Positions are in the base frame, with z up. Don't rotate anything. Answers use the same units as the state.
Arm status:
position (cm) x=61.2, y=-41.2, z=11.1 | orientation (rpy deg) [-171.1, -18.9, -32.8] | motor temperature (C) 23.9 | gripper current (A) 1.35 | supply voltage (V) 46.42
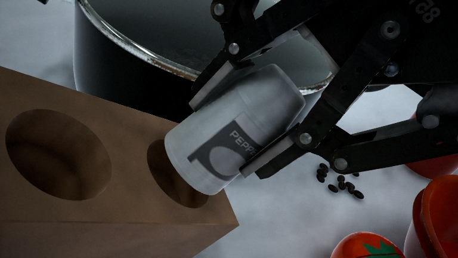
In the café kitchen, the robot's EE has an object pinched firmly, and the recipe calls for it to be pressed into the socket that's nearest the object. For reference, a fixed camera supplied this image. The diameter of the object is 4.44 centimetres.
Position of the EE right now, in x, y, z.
x=61.2, y=-41.2, z=11.1
